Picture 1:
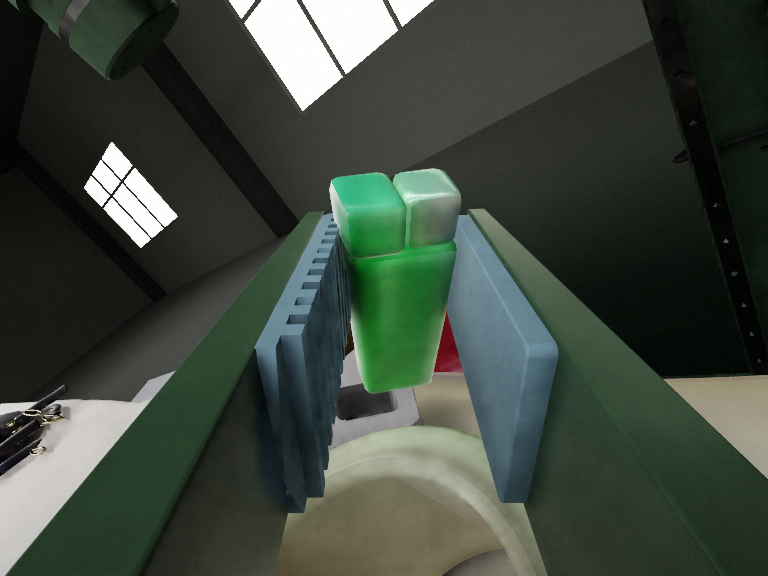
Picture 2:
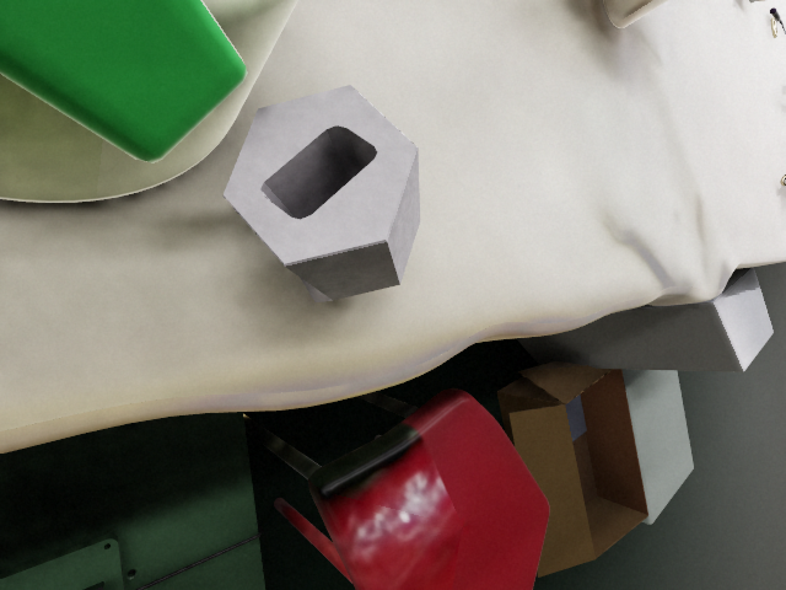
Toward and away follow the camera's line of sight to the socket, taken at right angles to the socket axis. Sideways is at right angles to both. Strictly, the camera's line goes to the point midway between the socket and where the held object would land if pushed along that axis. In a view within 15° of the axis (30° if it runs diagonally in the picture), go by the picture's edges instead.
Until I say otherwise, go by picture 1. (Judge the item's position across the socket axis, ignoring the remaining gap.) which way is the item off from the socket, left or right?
right

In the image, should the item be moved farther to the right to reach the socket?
No

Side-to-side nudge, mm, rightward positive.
-12 mm

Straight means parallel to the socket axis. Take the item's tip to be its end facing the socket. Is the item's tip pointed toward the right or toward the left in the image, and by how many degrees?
Toward the left, 4°

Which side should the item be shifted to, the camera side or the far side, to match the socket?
The far side, 6 mm.

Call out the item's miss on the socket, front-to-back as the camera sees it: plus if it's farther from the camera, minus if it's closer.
-6 mm

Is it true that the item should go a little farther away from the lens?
Yes
